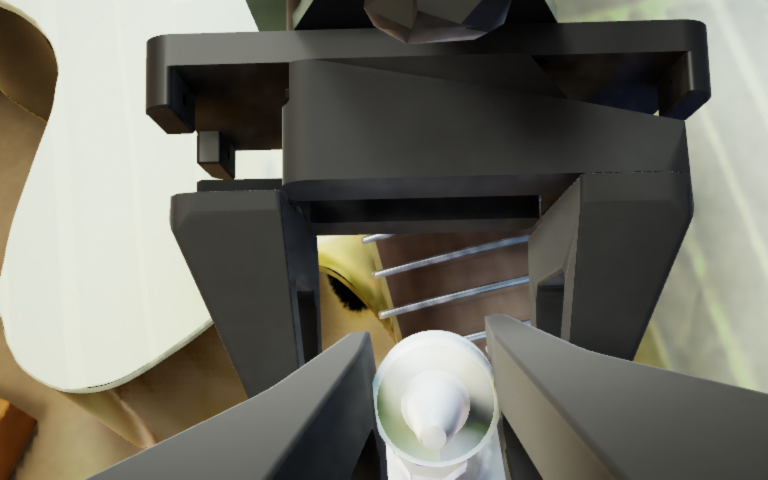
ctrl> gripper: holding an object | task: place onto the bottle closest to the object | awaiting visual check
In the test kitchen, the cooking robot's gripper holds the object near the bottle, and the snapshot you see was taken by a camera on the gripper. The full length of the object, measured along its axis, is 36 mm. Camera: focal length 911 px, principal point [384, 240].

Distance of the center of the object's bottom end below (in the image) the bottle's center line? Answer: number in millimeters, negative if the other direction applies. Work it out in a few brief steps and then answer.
Lower end at [435, 390], bottle at [432, 437]
Gap along the axis ≈ 16.8 mm
Pushed straight on, it lands at [434, 421]
Its miss has a component of 15.9 px toward the top of the picture
Scale that way ≈ 6.55 px/mm
Offset = 15.9 / 6.55 = 2.4 mm
So: -2.4

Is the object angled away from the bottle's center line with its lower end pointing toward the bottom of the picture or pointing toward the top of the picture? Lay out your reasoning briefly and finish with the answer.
Lower end at [435, 390]
30 mm back along its center line: [434, 428]
If it were straight, that would be at [439, 311]
The difference has a component of 110.1 px toward the bottom of the picture
At about 9.26 px/mm, that's 110.1 / 9.26 = 11.9 mm
Its rear end leans asin(11.9 / 30) = 23° that way, so its lower end points toward the top of the picture
So: up

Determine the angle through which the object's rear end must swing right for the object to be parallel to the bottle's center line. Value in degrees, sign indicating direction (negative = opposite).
2

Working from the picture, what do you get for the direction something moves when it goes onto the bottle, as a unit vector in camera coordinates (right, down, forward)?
[0.04, 0.43, 0.90]

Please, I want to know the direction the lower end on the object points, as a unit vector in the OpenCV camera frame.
[0.06, 0.04, 1.00]

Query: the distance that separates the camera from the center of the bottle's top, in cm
14.1 cm

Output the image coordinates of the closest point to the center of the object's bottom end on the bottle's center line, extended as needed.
[434, 408]
